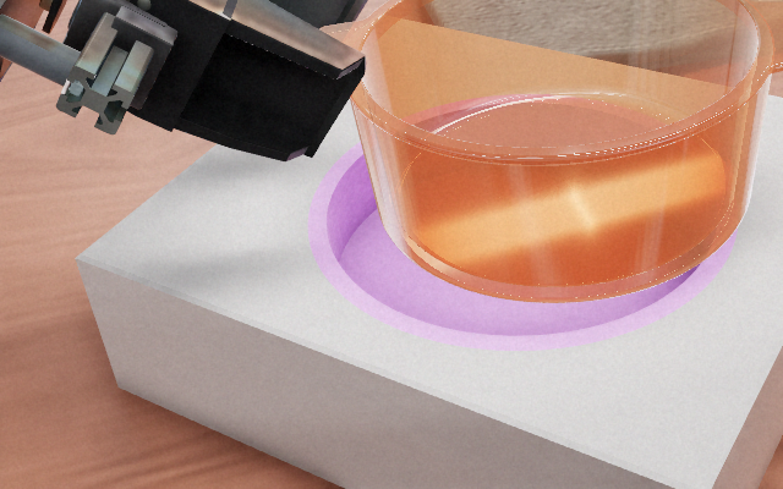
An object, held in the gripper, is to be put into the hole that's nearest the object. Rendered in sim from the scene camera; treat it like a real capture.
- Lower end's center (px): (559, 189)
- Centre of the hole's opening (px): (518, 203)
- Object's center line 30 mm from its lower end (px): (554, 72)
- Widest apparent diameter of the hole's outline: 390 px
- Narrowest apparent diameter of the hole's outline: 232 px
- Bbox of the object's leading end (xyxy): [382, 96, 747, 308]
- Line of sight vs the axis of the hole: 54°
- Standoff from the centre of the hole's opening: 1.6 mm
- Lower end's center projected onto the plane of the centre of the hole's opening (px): (559, 195)
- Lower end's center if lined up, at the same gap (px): (517, 198)
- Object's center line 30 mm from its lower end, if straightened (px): (560, 72)
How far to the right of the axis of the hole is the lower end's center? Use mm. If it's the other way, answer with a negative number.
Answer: 9.3
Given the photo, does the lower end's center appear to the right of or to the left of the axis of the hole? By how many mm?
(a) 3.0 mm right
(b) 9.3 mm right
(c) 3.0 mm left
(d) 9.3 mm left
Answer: b
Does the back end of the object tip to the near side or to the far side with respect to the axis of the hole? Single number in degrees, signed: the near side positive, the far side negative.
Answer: 0
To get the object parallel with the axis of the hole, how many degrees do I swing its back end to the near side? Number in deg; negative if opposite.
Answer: 0
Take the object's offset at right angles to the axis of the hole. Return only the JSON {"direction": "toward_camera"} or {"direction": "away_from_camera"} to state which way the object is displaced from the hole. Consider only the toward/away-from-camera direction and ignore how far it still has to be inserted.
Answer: {"direction": "away_from_camera"}
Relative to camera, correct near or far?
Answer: Near
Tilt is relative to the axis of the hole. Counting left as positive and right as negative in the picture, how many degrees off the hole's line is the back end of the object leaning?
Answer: 2°
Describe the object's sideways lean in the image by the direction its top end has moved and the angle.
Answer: Left, 2°
